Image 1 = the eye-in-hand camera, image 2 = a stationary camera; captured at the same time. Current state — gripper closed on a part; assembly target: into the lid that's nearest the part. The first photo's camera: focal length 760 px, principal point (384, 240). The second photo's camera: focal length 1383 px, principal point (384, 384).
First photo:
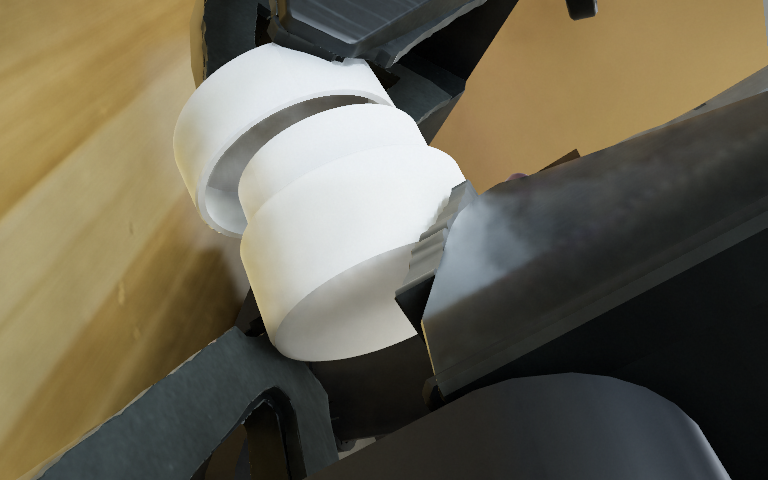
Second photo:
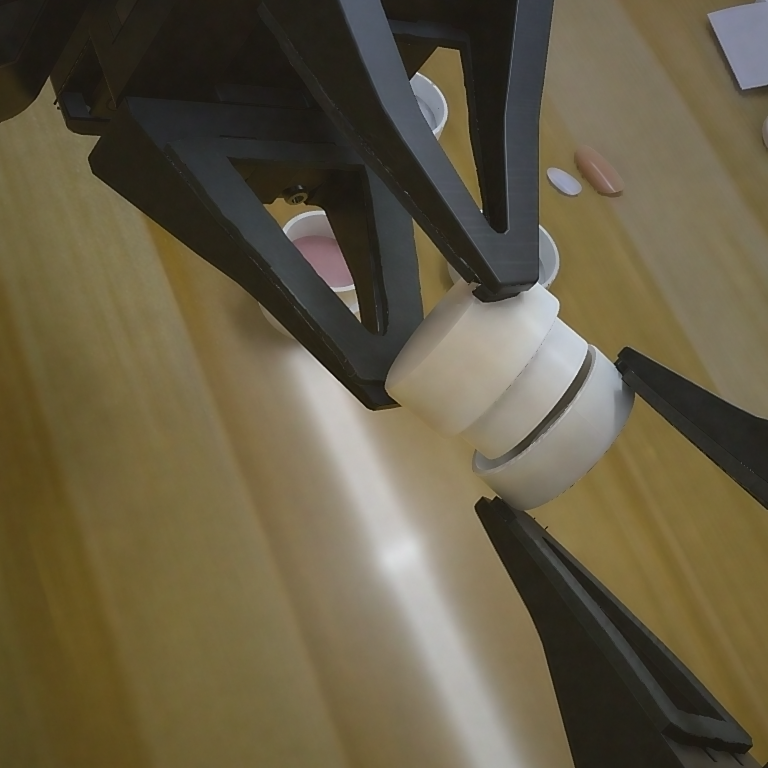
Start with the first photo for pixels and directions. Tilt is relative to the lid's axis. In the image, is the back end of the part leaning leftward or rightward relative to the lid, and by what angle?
Leftward, 5°
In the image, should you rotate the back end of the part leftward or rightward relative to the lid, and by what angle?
Rightward, 5°
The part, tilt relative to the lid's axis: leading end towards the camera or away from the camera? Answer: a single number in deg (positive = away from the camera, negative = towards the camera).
-1
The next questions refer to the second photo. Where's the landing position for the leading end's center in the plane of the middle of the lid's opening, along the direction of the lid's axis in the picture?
(542, 405)
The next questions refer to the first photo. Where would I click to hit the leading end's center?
(331, 169)
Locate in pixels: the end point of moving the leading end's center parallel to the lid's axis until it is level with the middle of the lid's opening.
(326, 160)
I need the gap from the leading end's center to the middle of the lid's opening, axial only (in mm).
1.8 mm
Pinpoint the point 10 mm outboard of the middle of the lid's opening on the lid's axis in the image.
(331, 221)
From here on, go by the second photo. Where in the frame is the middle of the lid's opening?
(532, 408)
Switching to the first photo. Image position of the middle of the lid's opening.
(303, 170)
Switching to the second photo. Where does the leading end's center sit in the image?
(535, 399)
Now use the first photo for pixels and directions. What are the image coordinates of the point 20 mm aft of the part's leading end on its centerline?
(380, 281)
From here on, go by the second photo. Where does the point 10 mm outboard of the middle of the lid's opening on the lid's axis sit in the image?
(495, 374)
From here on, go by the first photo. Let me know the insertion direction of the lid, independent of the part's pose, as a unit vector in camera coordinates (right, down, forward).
[-0.45, -0.78, 0.44]
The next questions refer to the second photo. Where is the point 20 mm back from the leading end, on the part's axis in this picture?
(455, 332)
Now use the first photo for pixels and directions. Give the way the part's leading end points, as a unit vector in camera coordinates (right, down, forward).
[-0.37, -0.82, 0.43]
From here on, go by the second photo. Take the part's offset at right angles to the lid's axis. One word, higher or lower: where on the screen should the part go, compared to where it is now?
lower
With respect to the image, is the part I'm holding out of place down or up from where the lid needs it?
up
